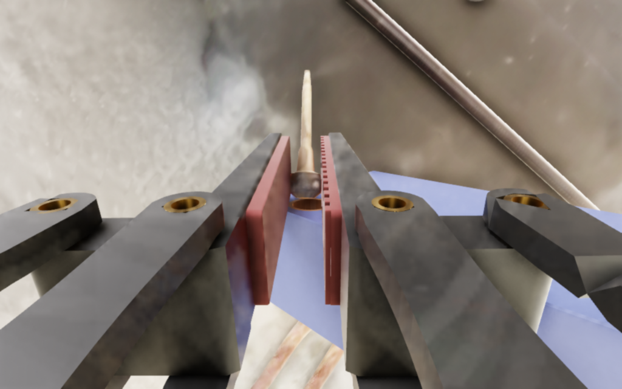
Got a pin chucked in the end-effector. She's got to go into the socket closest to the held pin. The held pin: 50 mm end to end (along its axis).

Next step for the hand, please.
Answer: Tilt the pin's rear end 20 degrees toward the viewer, pivoting on its leading end. Shift the pin 2 mm to the right. Then slide it straight in.

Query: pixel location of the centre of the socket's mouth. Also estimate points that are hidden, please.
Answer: (310, 204)

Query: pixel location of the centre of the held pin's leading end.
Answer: (305, 198)

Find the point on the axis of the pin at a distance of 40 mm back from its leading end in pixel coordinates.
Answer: (306, 94)

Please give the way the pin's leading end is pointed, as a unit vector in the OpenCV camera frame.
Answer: [-0.02, 1.00, -0.06]

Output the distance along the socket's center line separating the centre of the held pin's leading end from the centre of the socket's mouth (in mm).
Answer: 2 mm

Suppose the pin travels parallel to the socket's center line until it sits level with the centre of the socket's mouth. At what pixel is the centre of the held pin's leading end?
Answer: (305, 204)

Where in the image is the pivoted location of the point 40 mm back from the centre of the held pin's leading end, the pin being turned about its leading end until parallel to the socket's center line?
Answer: (304, 87)
